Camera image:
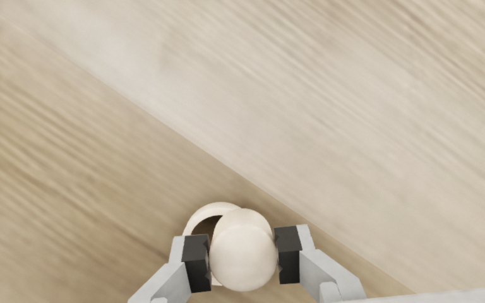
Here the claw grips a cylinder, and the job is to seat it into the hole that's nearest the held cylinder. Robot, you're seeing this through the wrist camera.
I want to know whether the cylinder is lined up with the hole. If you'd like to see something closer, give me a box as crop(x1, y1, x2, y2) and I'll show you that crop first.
crop(140, 103, 340, 303)
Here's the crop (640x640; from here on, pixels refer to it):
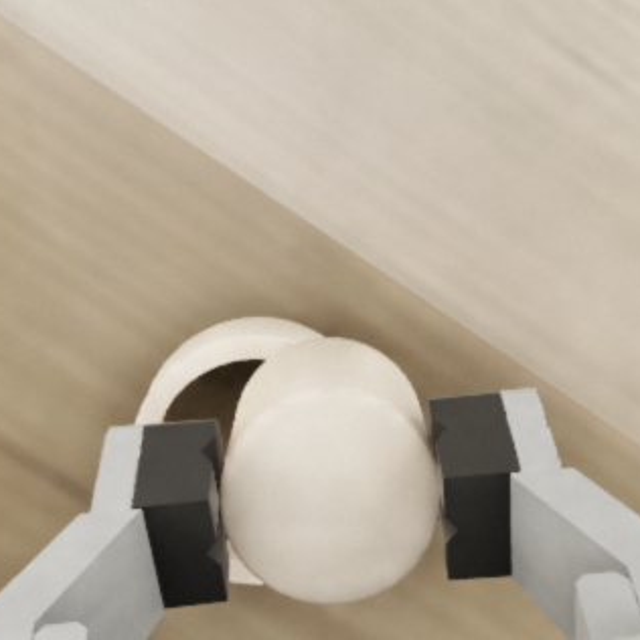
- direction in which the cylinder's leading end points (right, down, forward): [-0.01, -0.08, 1.00]
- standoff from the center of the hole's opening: 3.0 mm
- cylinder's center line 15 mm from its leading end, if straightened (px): (330, 461)

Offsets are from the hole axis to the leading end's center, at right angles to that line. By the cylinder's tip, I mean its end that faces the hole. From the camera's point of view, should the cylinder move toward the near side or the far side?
Toward the far side.
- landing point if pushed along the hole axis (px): (328, 421)
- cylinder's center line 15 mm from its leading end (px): (329, 461)
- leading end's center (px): (328, 427)
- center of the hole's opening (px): (254, 461)

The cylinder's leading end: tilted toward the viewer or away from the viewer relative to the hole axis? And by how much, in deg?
0.4° toward
